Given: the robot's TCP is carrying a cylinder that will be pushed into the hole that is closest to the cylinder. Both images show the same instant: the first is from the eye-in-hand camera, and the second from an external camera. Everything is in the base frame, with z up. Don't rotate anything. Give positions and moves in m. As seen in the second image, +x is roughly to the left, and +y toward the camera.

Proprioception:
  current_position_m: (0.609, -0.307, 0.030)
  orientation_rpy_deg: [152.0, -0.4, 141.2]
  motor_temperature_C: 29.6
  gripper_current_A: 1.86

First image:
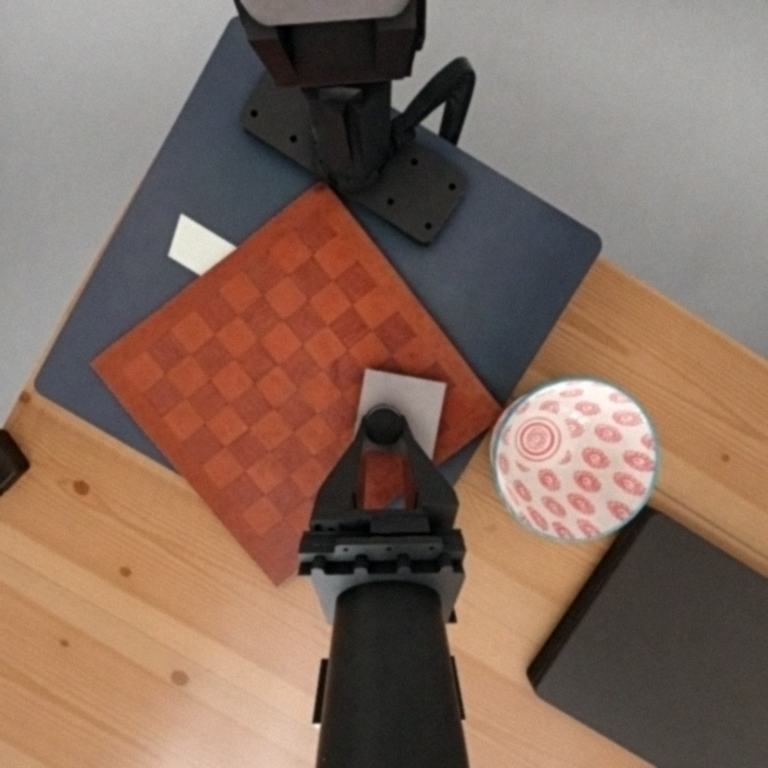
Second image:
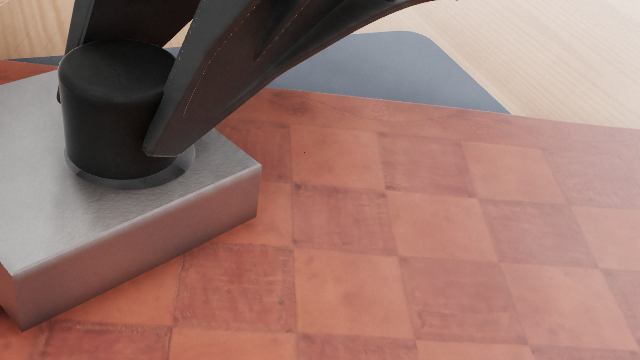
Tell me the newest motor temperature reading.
29.6 C

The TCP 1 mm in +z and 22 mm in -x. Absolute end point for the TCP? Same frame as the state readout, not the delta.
(0.587, -0.307, 0.031)

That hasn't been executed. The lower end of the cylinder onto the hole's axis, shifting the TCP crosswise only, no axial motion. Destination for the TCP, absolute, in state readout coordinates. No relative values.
(0.608, -0.308, 0.030)
